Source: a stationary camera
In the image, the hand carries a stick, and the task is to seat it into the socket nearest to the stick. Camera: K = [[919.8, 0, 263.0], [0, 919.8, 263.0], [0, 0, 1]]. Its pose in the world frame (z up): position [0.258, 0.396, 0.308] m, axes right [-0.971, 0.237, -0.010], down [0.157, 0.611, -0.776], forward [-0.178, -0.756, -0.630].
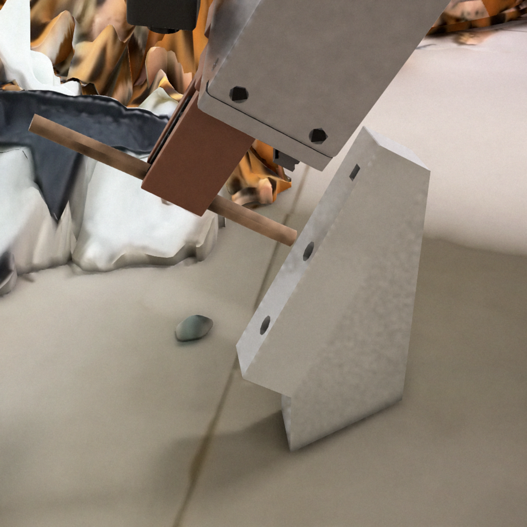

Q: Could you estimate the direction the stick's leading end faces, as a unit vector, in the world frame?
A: [-0.85, 0.23, -0.48]
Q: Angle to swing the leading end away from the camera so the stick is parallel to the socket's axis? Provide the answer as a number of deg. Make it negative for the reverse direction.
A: +1
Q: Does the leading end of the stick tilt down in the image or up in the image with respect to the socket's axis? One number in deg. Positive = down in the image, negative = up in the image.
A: -1
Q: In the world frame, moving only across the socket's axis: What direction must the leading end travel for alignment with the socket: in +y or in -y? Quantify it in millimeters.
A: 0 mm
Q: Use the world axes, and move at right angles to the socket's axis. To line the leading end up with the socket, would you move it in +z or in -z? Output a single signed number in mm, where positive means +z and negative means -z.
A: -2
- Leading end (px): [293, 238]
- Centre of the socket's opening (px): [308, 251]
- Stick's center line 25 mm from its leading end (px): [239, 215]
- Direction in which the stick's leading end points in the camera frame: [0.88, 0.38, 0.28]
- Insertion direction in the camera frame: [0.87, 0.38, 0.30]
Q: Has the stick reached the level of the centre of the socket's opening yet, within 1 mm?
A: No
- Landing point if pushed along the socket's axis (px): [311, 247]
